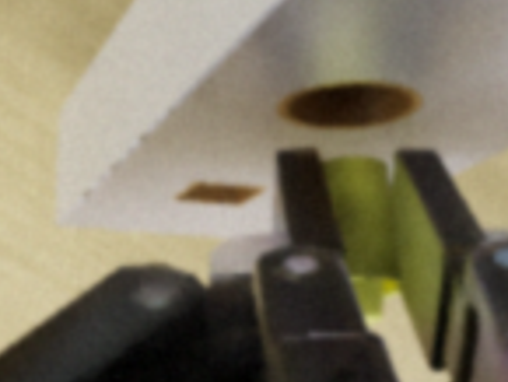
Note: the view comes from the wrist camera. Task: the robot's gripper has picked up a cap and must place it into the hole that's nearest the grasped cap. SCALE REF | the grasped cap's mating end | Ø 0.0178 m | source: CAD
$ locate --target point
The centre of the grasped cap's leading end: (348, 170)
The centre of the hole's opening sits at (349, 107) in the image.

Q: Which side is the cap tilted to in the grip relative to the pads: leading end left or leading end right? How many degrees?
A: right, 0.2°
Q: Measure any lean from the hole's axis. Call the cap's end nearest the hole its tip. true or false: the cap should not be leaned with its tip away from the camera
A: true
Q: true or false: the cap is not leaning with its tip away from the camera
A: false
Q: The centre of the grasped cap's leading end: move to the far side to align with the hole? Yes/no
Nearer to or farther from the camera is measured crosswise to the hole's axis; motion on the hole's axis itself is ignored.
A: no
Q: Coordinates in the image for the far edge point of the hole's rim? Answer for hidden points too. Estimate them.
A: (350, 127)
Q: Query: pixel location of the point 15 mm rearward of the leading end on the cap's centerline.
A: (353, 250)
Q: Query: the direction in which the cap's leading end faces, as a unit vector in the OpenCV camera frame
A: [-0.01, -0.89, 0.45]
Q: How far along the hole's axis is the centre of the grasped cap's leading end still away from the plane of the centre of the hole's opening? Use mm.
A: 7.0 mm
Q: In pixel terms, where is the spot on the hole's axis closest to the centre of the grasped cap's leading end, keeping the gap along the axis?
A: (352, 146)
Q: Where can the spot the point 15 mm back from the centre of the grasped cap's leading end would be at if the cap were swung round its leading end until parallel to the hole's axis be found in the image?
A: (353, 251)
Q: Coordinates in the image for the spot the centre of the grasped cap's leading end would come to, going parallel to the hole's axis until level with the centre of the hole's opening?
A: (346, 134)
